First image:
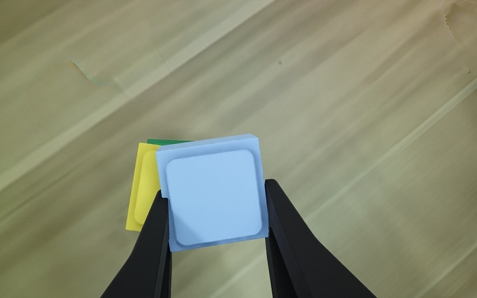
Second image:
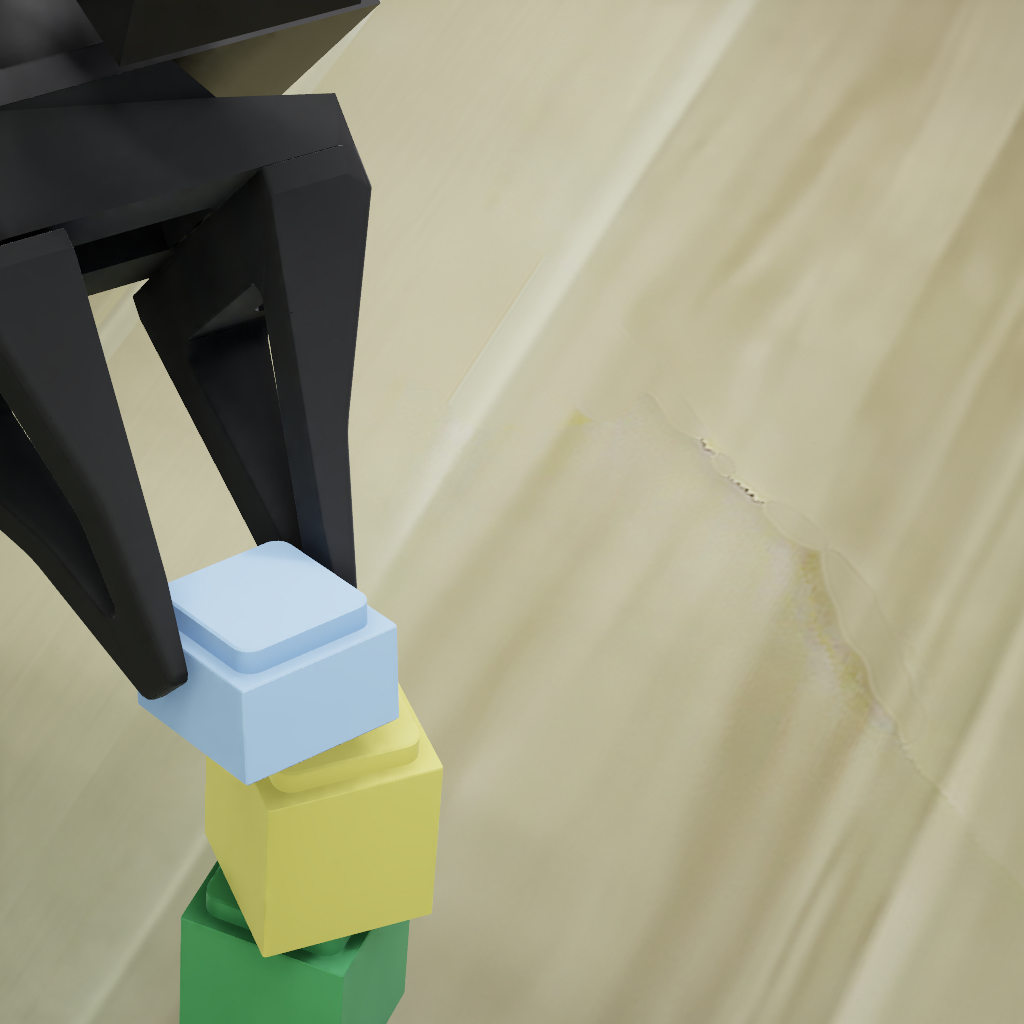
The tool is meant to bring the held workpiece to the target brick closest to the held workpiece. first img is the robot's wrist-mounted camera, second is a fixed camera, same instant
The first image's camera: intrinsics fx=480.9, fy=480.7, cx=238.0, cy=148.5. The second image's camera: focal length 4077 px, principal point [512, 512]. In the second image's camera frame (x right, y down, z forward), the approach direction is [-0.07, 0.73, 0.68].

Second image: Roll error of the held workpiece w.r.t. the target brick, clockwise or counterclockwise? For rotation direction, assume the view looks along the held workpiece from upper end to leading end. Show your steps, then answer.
Across its leading end, its midline runs from [191, 747] to [343, 680]
Matched to the target brick, that would run from [178, 734] to [356, 693]
So it's rolled about 16° counterclockwise
Answer: Counterclockwise

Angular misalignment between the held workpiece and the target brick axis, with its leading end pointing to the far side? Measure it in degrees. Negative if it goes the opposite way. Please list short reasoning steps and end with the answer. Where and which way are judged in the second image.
If it were straight, the held workpiece would be seen about 44° from end-on
It's seen about 56° from end-on
Its upper end leans 56 - 44 = 12° to the far side, so its leading end points to the near side
Answer: -12

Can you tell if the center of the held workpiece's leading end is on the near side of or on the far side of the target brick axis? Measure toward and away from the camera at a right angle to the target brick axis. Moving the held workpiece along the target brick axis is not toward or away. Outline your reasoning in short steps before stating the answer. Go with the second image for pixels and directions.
Leading end at [268, 713], target brick at [325, 706]
Gap along the axis ≈ 5.4 mm
Pushed straight on, it lands at [267, 735]
Its miss has a component of 32.0 px to the near side
Scale that way ≈ 4.23 px/mm
Offset = 32.0 / 4.23 = 7.6 mm
Answer: Near side

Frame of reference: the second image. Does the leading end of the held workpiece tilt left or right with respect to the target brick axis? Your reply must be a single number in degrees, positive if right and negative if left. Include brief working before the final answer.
Leading end at [268, 713]
20 mm back along its center line: [263, 613]
If it were straight, that would be at [271, 629]
The difference has a component of 8.4 px left
At about 6.04 px/mm, that's 8.4 / 6.04 = 1.4 mm
Its upper end leans asin(1.4 / 20) = 4° that way, so its leading end points right
Answer: 4

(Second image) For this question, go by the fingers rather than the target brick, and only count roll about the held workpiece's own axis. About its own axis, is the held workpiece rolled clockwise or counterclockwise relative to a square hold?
Counterclockwise
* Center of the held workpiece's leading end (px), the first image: [211, 184]
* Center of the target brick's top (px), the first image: [176, 190]
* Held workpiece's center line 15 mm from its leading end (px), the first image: [213, 192]
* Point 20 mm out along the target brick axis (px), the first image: [177, 188]
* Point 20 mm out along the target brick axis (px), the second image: [329, 622]
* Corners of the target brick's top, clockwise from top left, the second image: [226, 671], [370, 636], [426, 741], [278, 778]
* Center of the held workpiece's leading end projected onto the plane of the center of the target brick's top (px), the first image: [210, 185]

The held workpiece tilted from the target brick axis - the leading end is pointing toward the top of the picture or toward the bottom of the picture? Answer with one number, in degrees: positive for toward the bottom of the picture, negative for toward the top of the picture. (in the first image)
-13

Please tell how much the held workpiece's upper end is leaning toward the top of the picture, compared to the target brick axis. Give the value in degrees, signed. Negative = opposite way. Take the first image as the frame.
-13
